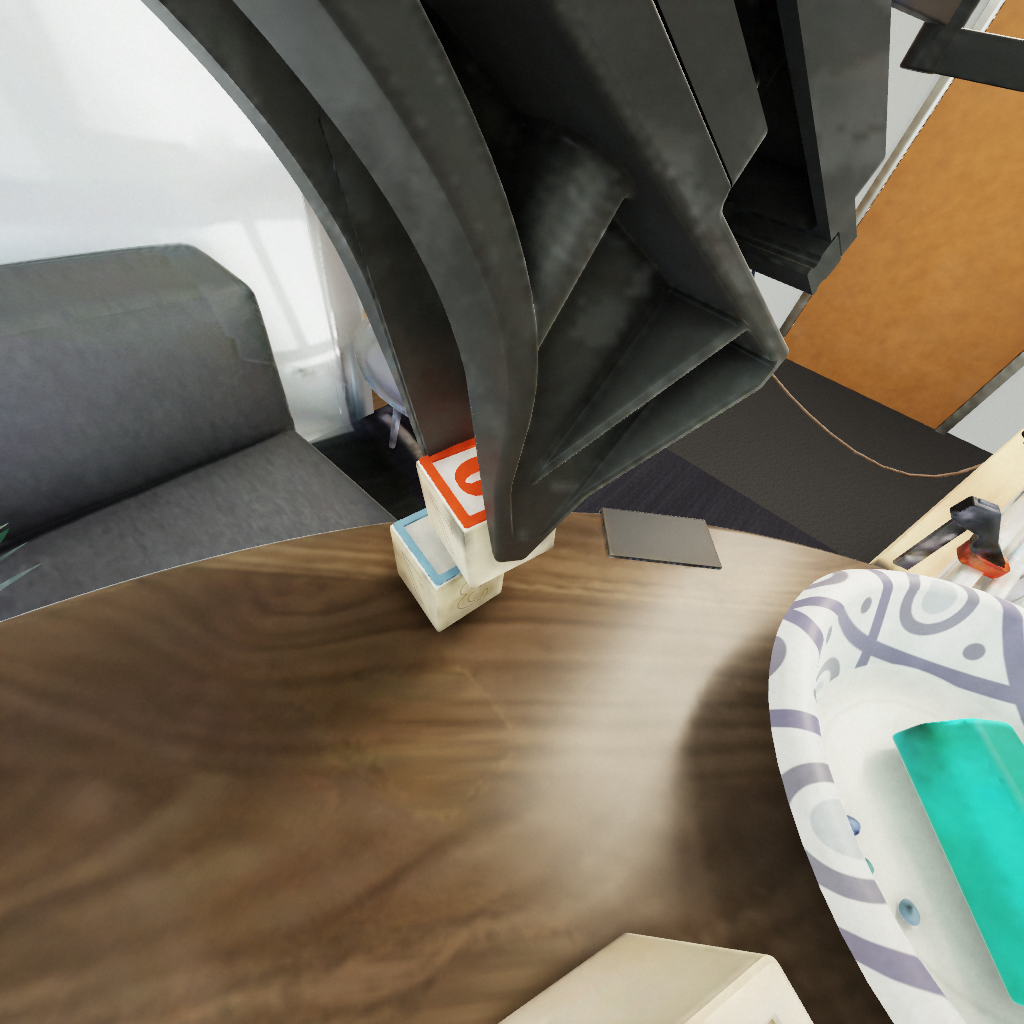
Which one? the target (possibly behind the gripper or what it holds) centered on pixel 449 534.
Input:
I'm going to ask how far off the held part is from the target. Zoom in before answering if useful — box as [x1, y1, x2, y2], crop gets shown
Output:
[330, 380, 670, 720]
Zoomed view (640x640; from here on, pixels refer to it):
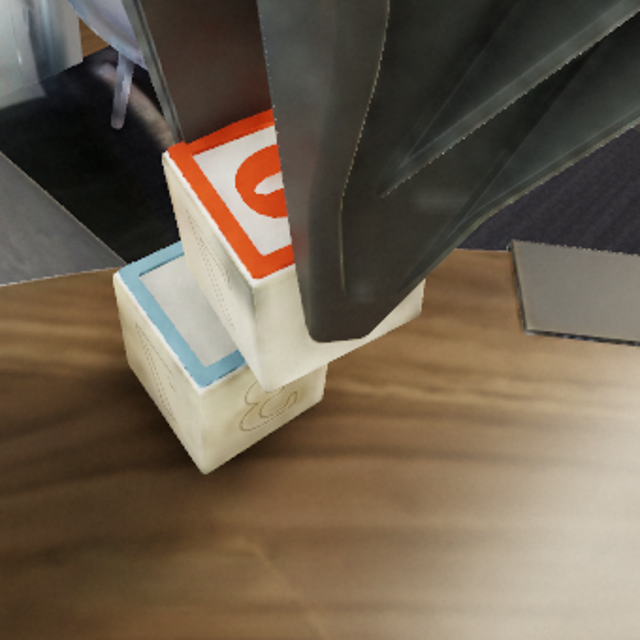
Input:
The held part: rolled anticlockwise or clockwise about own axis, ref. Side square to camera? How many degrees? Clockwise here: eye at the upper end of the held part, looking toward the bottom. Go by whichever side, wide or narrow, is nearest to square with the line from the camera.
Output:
anticlockwise, 31°
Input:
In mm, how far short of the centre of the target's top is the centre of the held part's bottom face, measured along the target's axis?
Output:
4 mm
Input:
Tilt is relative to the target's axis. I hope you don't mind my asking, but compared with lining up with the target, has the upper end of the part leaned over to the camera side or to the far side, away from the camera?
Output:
Camera side
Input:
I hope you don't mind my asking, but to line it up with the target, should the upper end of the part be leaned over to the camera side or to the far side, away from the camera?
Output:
Far side
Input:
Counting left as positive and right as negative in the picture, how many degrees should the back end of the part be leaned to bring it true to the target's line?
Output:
-6°
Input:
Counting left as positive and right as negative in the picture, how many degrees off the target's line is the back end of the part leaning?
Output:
6°
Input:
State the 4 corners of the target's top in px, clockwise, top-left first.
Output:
(111, 268), (243, 210), (335, 313), (200, 387)
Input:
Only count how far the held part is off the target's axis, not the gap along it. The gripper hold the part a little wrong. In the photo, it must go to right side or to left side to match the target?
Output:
Left side
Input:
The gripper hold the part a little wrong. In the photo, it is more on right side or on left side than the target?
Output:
Right side
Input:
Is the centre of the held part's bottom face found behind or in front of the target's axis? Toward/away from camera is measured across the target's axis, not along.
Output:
in front
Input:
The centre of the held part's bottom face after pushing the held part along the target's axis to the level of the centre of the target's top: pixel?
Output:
(299, 306)
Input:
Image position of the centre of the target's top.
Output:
(224, 291)
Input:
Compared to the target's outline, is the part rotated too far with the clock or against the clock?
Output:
with
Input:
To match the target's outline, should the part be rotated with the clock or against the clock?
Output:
against
